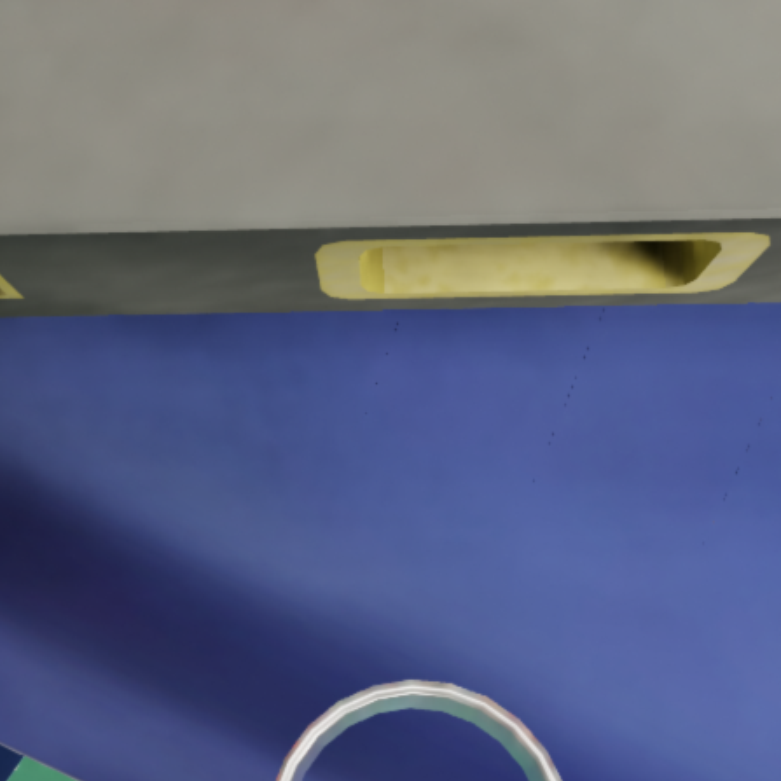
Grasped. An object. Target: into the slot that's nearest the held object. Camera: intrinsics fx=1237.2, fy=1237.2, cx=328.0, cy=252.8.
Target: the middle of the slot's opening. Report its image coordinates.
[533, 268]
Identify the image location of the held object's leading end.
[410, 686]
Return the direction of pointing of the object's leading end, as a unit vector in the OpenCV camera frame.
[-0.02, -0.90, 0.44]
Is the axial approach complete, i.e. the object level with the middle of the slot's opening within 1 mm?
No
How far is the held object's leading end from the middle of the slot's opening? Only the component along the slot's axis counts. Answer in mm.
30 mm
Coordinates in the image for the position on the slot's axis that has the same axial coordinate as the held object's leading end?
[558, 683]
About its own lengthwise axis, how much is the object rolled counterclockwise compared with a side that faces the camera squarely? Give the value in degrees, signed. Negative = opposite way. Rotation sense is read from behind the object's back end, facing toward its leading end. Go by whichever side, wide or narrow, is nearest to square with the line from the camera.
-2
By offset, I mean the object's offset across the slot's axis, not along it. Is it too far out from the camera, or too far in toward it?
Too far in toward the camera, 4 mm.
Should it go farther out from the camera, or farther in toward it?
Farther out from the camera, 4 mm.
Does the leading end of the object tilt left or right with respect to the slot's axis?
Left
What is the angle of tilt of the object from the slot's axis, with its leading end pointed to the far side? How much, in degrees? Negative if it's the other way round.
8
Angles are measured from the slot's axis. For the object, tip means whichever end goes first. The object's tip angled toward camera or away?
away
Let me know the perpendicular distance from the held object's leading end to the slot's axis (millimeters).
11 mm
